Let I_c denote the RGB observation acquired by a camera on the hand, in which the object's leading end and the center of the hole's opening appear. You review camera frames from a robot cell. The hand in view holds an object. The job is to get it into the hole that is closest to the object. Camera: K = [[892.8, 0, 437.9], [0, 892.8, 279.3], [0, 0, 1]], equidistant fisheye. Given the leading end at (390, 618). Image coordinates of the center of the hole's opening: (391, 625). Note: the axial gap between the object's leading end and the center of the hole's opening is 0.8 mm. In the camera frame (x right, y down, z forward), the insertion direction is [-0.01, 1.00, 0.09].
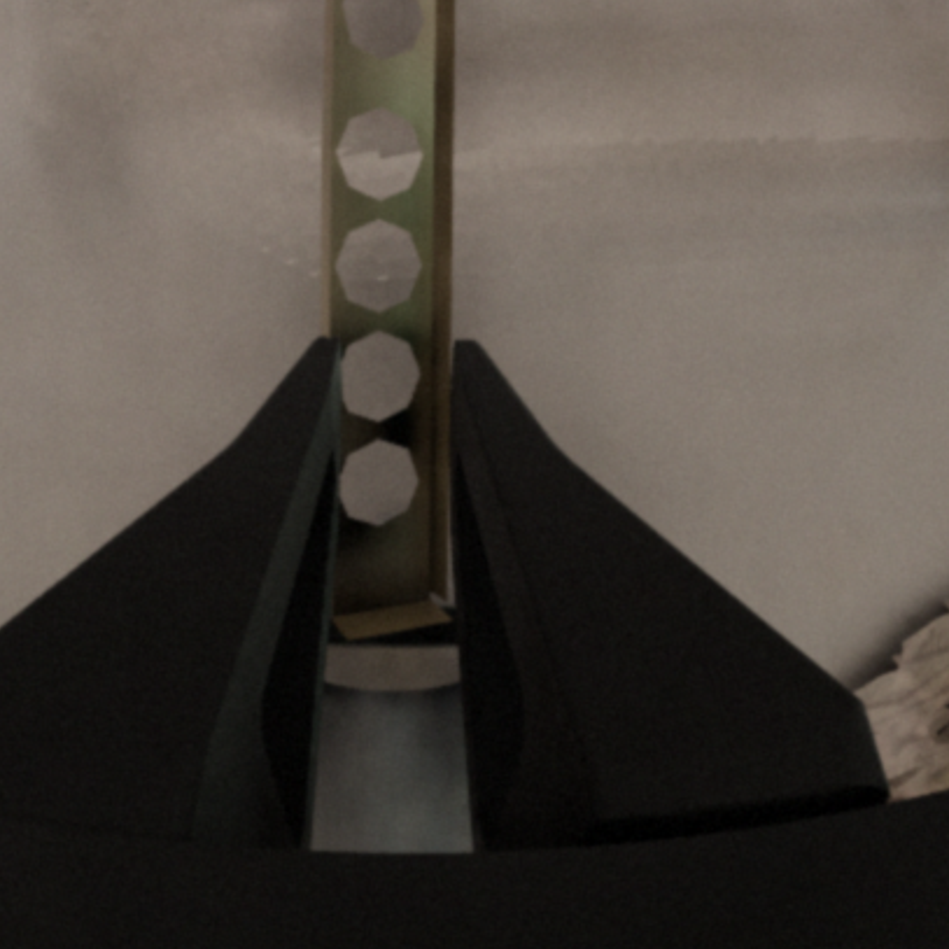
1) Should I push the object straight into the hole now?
Not yet. Turn the object 24.4 degrees clockwise, as seen from its back end. Then guide it straight in.
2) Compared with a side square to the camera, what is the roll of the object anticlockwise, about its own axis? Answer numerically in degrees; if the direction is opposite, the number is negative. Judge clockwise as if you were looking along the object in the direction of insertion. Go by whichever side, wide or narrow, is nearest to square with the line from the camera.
23.8
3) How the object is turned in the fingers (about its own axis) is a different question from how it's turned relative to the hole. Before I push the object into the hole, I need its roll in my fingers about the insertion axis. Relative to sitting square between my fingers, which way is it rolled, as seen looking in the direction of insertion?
Counterclockwise
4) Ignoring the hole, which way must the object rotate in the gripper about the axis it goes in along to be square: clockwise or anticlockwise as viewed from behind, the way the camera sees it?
clockwise
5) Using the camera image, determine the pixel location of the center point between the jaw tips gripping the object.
(396, 373)
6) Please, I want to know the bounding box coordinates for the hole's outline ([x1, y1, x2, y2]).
[315, 606, 467, 644]
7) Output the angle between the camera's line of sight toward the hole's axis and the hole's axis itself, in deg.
62.5
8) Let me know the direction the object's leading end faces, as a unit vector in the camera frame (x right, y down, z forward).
[-0.02, 1.00, 0.09]
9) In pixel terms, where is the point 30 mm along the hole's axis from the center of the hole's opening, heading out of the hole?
(391, 420)
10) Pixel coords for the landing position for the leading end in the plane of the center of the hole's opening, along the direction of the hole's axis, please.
(390, 623)
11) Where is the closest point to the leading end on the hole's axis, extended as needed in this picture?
(391, 620)
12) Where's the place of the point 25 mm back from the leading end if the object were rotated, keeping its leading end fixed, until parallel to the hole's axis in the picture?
(389, 450)
